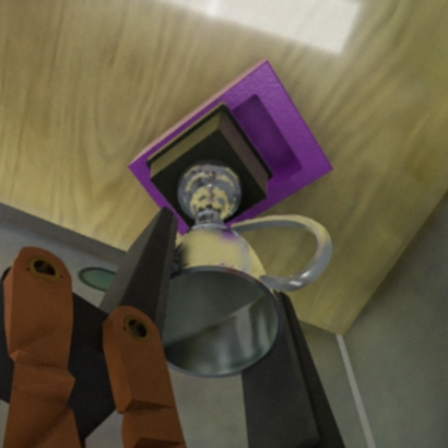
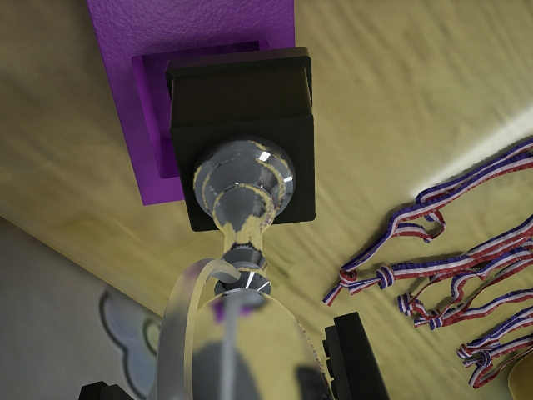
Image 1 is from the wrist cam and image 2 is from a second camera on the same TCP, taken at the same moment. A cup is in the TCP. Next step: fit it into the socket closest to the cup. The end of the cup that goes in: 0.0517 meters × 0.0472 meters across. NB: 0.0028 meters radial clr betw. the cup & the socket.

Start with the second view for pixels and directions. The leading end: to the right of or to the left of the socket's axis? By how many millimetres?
Right, 12.8 mm
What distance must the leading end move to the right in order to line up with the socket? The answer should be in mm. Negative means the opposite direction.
-12.8
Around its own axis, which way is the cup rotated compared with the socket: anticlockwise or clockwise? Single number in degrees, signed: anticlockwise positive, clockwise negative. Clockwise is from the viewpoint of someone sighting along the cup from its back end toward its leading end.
0
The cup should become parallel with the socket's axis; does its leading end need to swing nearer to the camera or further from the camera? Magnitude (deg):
0°
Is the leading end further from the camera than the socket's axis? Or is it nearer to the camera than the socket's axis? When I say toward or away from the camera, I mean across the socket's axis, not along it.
Nearer
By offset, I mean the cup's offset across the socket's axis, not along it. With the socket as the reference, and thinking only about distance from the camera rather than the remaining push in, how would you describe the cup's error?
Closer to the camera than the target
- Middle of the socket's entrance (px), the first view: [238, 159]
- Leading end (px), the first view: [209, 165]
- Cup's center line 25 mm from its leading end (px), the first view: [208, 181]
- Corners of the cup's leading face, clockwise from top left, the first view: [146, 158], [223, 99], [272, 171], [196, 221]
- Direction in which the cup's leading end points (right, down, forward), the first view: [0.10, -0.52, 0.85]
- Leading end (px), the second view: [245, 120]
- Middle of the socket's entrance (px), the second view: [210, 114]
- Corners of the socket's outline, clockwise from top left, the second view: [129, 56], [268, 39], [276, 162], [159, 179]
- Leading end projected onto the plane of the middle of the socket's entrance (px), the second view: [237, 87]
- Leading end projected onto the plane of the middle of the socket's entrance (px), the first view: [212, 153]
